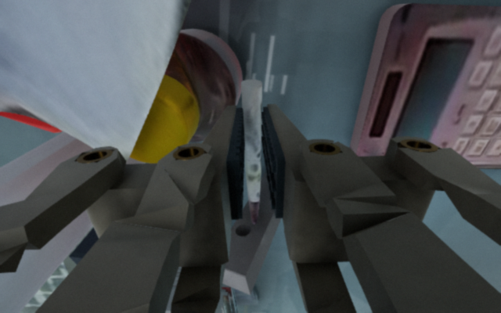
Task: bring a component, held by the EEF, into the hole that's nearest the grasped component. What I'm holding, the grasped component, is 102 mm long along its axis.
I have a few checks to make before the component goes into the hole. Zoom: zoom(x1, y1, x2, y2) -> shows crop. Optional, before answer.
zoom(210, 170, 310, 270)
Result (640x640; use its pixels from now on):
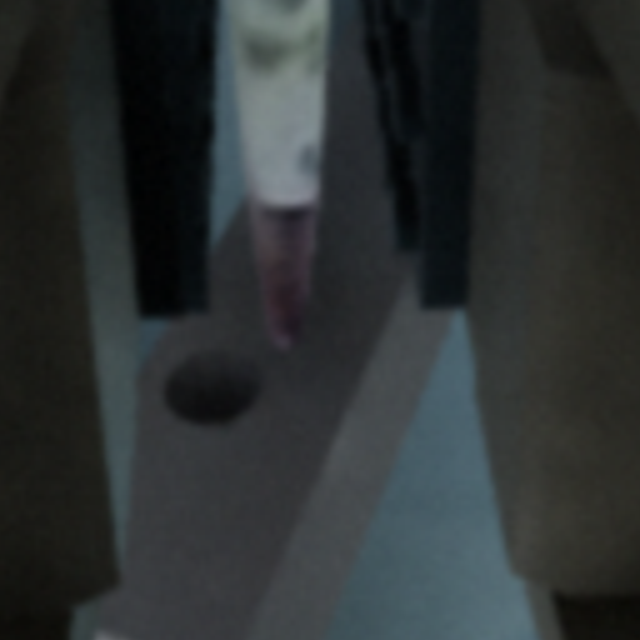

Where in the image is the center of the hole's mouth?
[213, 385]

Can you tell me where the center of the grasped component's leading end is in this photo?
[285, 335]

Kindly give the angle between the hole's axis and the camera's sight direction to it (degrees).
40

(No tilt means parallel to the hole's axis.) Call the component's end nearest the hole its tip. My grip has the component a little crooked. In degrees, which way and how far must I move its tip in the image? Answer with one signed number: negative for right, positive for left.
-5°

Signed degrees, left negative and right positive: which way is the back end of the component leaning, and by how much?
+5°

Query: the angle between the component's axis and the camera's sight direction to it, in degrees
34

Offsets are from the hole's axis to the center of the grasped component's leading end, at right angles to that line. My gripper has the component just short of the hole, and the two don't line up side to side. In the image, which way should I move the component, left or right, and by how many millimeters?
Left, 9.1 mm

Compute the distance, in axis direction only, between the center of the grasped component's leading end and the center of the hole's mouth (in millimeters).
3.5

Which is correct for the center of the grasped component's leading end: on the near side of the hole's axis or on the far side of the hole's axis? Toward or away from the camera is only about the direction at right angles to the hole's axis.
Far side

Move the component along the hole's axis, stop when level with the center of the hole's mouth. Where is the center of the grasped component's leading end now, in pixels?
[289, 356]

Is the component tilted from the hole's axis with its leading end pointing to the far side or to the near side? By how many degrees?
8° to the far side

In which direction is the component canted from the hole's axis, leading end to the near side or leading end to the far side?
Far side

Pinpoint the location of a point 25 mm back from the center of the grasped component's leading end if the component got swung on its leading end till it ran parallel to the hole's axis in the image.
[253, 170]
